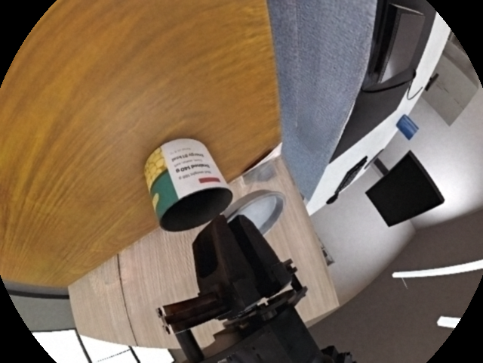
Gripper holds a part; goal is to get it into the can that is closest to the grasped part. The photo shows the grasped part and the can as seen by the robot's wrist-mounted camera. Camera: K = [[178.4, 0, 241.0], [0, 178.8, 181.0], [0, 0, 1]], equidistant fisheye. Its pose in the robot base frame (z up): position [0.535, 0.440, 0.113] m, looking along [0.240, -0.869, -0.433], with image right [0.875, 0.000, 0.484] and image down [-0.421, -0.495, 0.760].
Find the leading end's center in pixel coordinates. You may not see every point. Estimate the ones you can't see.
(245, 220)

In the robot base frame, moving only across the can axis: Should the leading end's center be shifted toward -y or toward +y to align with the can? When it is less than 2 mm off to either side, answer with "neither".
-y

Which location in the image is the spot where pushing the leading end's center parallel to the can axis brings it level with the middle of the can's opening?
(229, 193)

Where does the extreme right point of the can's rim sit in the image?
(231, 195)

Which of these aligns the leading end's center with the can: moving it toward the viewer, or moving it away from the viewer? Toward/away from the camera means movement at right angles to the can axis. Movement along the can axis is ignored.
away

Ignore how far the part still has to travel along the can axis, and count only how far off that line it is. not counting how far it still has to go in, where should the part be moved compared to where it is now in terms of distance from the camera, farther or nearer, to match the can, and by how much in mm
farther, 3.4 mm

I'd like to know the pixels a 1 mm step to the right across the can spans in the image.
1.2

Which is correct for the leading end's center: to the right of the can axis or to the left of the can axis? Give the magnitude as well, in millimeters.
right, 30.1 mm

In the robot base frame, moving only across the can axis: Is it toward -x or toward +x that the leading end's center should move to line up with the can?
-x

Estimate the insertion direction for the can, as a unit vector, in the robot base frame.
[0.00, 0.00, -1.00]

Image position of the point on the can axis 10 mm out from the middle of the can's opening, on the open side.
(202, 223)

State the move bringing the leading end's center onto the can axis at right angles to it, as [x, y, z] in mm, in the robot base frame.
[-29.9, -5.0, 0.0]

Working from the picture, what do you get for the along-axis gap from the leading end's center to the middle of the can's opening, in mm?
24.9 mm

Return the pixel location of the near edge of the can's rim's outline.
(184, 197)

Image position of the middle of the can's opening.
(197, 212)

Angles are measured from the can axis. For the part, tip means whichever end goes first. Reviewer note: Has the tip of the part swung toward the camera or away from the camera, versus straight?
The tip has swung 12° away from the camera.
